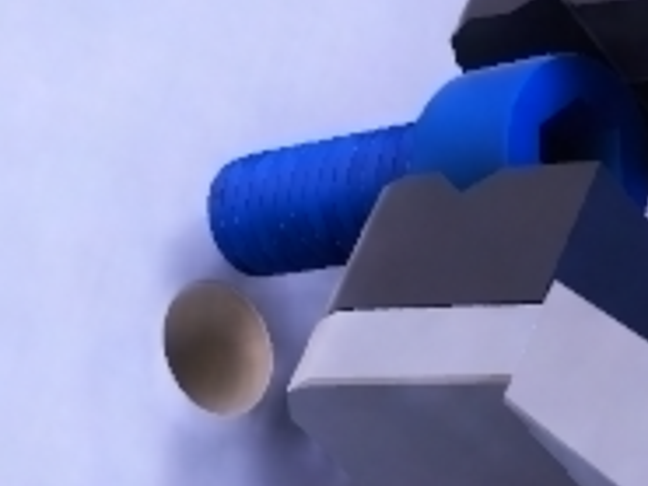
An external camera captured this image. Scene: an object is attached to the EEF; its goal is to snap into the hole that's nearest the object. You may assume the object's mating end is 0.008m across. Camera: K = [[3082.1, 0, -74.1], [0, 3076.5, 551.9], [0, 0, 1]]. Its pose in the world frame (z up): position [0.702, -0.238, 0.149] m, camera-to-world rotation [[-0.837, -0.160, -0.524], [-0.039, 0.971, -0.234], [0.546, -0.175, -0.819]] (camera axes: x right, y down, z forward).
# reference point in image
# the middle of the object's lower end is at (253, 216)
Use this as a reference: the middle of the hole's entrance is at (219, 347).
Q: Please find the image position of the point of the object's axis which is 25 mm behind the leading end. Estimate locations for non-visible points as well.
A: (544, 166)

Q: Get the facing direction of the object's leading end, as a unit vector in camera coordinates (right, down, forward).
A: [-0.59, 0.03, 0.81]

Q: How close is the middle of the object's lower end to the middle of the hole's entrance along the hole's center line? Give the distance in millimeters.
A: 4.9 mm

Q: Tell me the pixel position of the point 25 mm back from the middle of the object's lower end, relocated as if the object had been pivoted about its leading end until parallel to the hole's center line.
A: (525, 102)

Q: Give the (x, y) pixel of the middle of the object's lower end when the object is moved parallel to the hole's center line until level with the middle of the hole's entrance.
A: (207, 235)

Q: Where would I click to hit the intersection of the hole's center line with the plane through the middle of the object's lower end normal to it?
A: (266, 330)

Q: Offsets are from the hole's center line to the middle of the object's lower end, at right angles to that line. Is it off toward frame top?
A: Yes

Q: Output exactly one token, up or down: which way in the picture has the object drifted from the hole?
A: up

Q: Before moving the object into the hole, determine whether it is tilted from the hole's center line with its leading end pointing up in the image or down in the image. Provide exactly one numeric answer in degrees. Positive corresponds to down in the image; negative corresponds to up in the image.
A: -9

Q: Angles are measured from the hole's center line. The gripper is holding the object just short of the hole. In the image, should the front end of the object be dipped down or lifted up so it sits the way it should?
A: down

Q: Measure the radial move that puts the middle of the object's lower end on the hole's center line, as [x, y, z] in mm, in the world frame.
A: [-1.2, 7.5, 0.0]

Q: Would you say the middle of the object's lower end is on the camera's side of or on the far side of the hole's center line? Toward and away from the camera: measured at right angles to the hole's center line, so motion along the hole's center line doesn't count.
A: Far side

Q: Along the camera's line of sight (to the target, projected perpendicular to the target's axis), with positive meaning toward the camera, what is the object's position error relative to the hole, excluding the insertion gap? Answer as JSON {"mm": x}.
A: {"mm": -2.5}

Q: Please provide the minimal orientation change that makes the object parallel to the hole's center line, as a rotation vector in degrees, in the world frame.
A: [8, 4, 0]

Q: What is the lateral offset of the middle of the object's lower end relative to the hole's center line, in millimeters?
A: 7.6 mm
